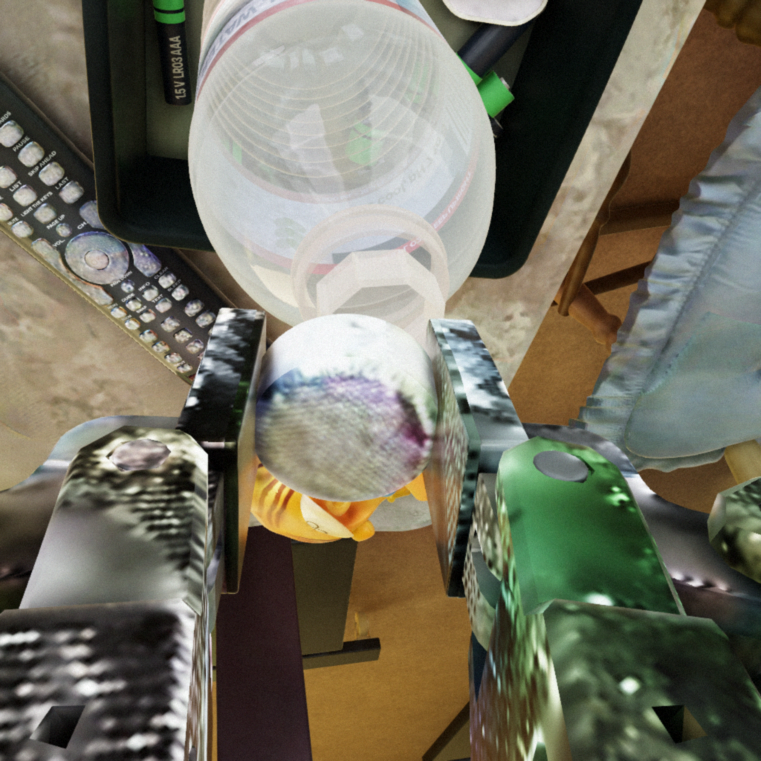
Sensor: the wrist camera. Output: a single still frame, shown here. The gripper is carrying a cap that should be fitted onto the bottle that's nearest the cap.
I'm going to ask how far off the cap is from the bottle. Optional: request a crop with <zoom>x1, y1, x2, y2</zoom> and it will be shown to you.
<zoom>110, 190, 480, 560</zoom>
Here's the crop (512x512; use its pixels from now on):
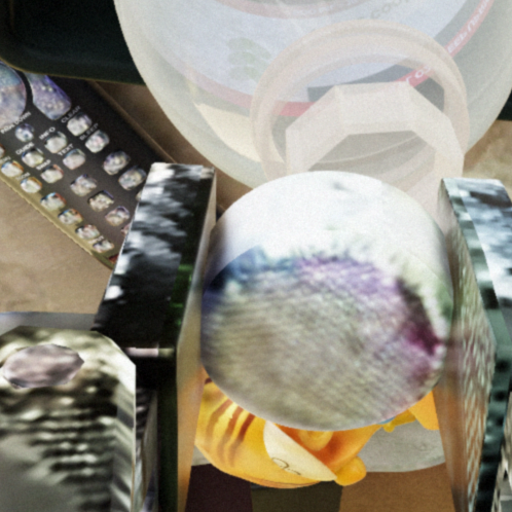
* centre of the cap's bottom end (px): (327, 278)
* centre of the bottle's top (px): (377, 191)
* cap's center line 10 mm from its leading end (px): (327, 339)
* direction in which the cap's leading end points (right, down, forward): [-0.04, -0.59, 0.81]
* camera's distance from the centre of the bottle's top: 11.3 cm
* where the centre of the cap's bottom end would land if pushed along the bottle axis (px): (312, 195)
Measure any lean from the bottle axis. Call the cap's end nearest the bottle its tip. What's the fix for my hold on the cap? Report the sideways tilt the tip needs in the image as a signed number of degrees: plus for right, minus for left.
-6°
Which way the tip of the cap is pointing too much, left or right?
It points too much to the right.
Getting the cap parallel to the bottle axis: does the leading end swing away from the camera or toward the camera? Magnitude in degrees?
toward, 10°
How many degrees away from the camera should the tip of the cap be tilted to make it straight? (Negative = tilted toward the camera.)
-10°
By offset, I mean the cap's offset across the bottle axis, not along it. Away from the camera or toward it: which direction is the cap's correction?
Away from the camera.
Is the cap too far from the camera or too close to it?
Too close to the camera, by 1.6 mm.
